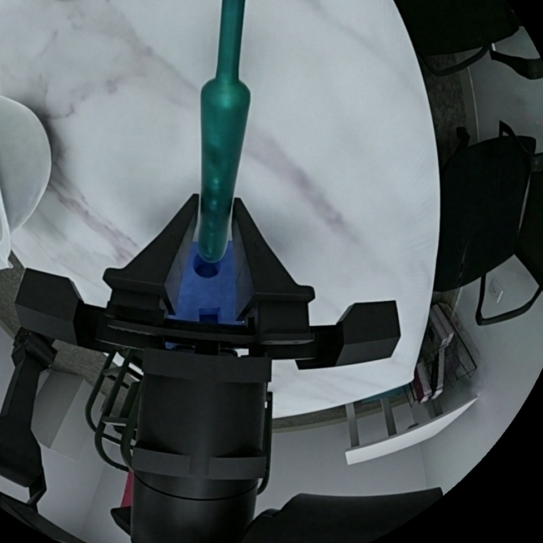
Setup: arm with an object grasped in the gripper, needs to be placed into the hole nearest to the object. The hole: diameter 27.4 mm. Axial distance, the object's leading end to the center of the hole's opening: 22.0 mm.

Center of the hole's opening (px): [207, 264]
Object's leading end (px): [211, 251]
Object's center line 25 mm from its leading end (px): [212, 238]
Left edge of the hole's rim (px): [192, 262]
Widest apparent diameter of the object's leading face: 25 px
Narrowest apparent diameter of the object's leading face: 23 px
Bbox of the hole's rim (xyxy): [192, 250, 221, 277]
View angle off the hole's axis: 21.2 degrees
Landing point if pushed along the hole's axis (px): [210, 261]
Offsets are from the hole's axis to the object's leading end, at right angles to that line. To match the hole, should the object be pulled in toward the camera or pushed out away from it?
Pulled in
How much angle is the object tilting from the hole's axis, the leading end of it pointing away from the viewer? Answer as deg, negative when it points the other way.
0.1
